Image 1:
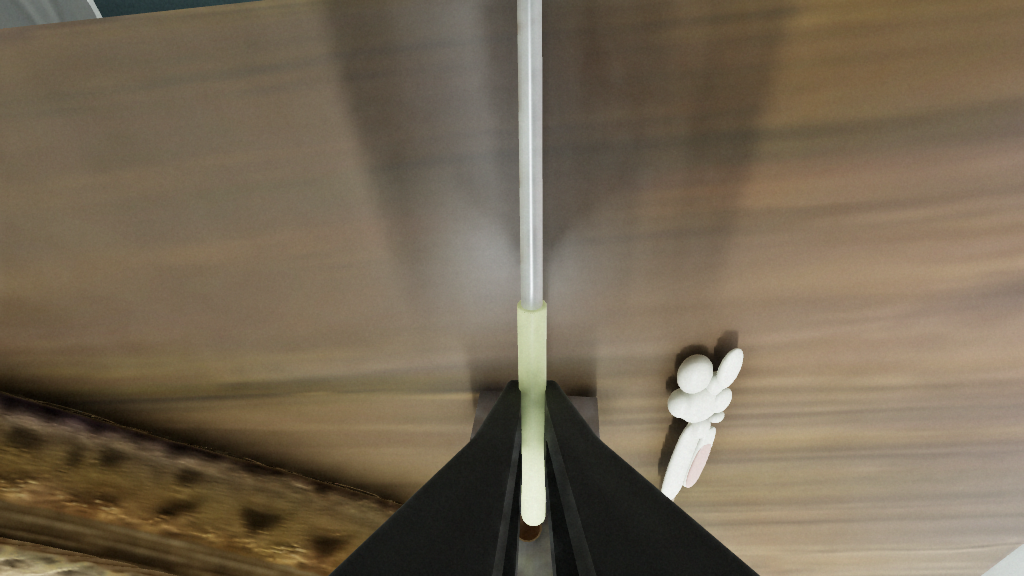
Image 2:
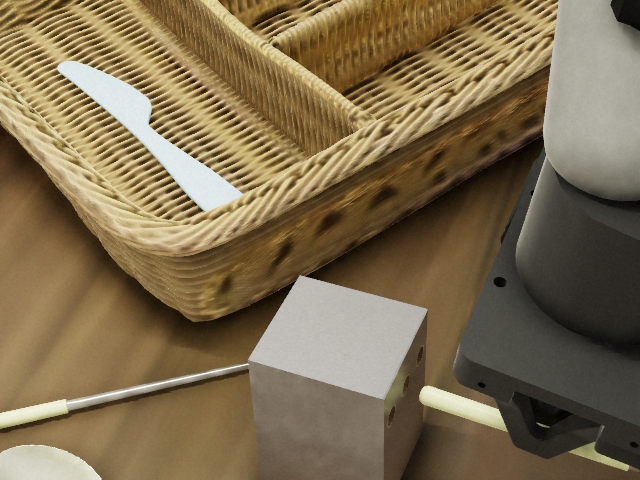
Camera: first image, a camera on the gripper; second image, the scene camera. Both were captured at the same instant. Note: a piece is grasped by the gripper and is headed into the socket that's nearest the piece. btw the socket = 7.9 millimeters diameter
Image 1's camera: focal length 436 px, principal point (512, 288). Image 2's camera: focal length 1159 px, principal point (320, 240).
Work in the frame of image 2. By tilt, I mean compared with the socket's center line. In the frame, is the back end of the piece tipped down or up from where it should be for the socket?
down
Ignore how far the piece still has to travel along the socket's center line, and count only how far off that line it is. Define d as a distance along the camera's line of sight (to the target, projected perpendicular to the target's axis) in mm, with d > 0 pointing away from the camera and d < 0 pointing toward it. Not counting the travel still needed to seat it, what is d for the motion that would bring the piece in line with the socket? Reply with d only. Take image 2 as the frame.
1
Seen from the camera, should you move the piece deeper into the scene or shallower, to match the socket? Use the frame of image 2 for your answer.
Deeper
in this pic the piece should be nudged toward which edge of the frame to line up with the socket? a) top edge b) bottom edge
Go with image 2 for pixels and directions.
a
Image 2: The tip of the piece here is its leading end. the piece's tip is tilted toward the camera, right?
yes
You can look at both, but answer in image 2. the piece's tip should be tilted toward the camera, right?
no
